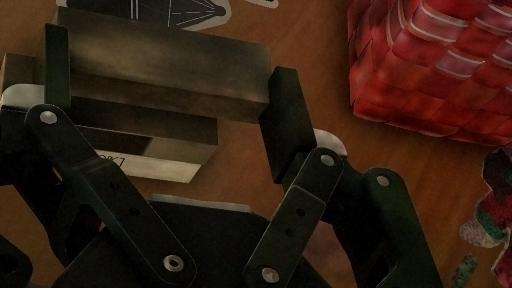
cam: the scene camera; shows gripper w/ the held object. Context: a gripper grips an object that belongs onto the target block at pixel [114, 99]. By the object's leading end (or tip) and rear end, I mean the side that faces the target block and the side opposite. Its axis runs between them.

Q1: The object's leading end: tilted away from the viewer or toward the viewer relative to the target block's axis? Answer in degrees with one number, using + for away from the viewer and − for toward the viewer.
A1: 1

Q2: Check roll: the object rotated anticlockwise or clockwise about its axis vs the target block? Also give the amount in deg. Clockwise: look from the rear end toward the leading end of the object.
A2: 0°

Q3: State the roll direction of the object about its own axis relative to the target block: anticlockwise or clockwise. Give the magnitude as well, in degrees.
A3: 0°

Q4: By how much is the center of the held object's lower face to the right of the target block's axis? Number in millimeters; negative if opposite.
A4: 9

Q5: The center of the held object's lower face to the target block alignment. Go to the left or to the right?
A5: left

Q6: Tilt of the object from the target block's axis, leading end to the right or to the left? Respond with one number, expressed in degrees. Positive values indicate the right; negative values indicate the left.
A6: -1

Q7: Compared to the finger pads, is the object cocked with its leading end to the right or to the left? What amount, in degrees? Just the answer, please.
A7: 0°

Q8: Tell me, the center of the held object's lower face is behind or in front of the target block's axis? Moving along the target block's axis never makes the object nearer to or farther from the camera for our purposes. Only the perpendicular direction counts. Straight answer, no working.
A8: behind

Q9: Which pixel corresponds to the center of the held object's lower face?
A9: [156, 78]

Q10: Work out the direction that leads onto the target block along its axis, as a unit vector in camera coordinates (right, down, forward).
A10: [-0.38, 0.48, 0.79]

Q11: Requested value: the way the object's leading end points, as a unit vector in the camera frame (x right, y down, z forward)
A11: [-0.38, 0.46, 0.80]

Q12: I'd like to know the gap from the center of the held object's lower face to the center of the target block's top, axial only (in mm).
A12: 7

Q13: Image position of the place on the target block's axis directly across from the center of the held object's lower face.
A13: [120, 89]

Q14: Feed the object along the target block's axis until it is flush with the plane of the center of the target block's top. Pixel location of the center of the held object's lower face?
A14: [150, 89]

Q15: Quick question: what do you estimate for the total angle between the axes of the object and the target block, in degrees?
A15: 1

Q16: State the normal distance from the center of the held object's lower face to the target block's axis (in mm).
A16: 14
